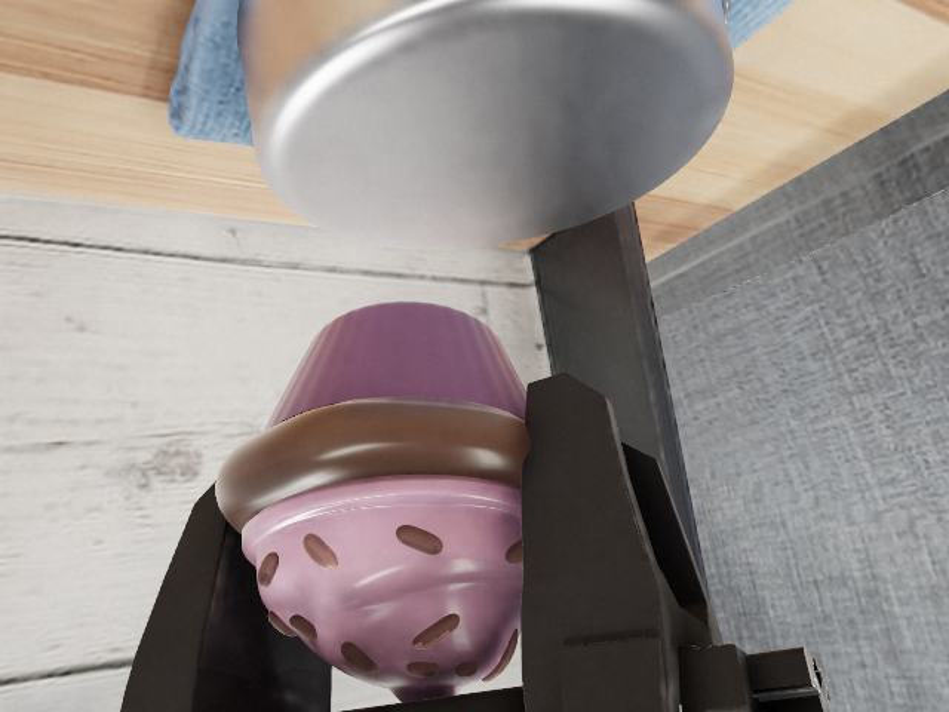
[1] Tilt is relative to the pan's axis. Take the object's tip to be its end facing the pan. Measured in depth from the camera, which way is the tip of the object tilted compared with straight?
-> Away from the camera
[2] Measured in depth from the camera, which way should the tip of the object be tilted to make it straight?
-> Toward the camera
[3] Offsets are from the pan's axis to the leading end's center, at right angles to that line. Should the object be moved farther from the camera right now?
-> Yes
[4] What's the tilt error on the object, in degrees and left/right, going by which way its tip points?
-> 6° right
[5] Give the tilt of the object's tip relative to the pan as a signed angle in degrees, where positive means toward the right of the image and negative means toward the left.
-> +6°
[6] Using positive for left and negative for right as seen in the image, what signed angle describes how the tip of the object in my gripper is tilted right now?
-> -6°
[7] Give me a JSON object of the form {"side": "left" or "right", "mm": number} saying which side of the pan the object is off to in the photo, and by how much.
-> {"side": "left", "mm": 21.3}
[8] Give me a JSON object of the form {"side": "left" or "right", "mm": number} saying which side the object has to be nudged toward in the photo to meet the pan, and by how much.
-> {"side": "right", "mm": 21.3}
